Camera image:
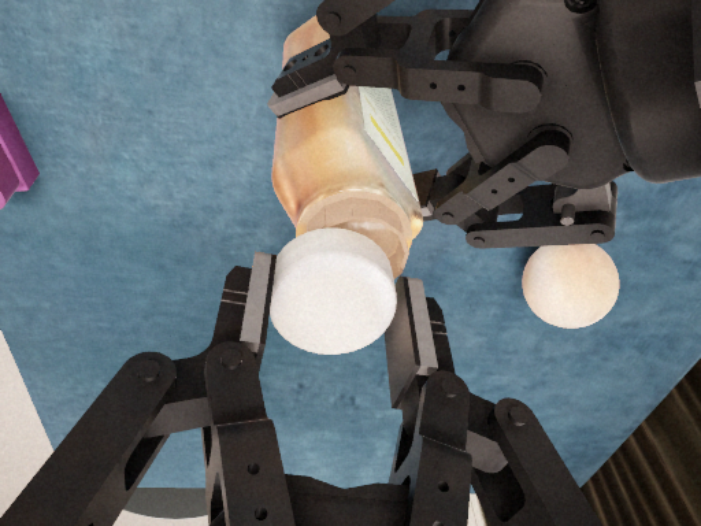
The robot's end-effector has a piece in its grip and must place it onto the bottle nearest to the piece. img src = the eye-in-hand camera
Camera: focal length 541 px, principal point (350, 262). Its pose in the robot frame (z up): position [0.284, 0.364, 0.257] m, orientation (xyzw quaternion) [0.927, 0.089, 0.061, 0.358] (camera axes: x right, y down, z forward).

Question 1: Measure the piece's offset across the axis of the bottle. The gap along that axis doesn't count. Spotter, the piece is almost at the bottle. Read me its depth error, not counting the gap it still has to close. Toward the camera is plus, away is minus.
-4.5 mm
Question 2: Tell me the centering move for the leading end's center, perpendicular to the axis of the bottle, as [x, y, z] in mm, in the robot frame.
[7.3, 6.5, 0.0]
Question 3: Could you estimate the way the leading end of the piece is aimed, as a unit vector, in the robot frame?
[0.01, -0.14, -0.99]
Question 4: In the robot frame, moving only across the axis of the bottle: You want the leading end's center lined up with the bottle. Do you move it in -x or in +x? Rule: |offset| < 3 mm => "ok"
+x
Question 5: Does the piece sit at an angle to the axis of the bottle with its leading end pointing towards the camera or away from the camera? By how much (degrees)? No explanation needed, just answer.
away, 8.1°
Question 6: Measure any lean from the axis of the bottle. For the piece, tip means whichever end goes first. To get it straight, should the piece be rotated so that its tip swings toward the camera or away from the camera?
Toward the camera
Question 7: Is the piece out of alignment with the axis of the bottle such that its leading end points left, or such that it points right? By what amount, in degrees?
left, 1.3°
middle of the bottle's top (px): (356, 258)
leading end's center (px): (331, 279)
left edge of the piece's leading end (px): (270, 284)
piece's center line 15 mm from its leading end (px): (333, 307)
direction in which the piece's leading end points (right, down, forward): [-0.07, -0.56, 0.82]
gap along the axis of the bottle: 4.9 mm
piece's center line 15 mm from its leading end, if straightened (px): (332, 312)
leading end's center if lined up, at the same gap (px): (357, 268)
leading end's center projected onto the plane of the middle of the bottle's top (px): (331, 269)
